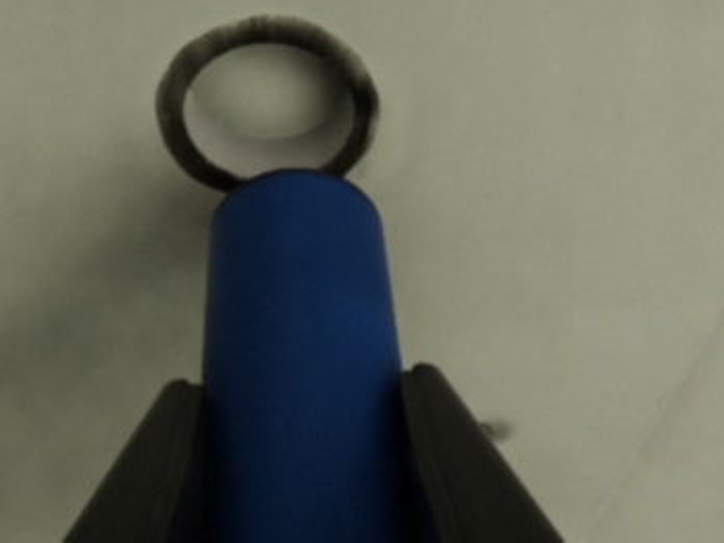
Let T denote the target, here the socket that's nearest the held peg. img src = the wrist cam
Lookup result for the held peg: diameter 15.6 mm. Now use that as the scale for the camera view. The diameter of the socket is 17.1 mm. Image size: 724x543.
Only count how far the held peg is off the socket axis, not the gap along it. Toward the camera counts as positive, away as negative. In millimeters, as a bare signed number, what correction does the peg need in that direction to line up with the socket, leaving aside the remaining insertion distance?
1.5

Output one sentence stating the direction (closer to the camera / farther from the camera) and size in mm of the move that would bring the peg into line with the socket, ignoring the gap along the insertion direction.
Move it 1.5 mm closer to the camera.

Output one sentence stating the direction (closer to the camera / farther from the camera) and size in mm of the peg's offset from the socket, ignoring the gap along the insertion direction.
The peg is 1.5 mm farther from the camera.

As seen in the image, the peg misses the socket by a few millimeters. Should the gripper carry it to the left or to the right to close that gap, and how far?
To the left, 2.4 mm
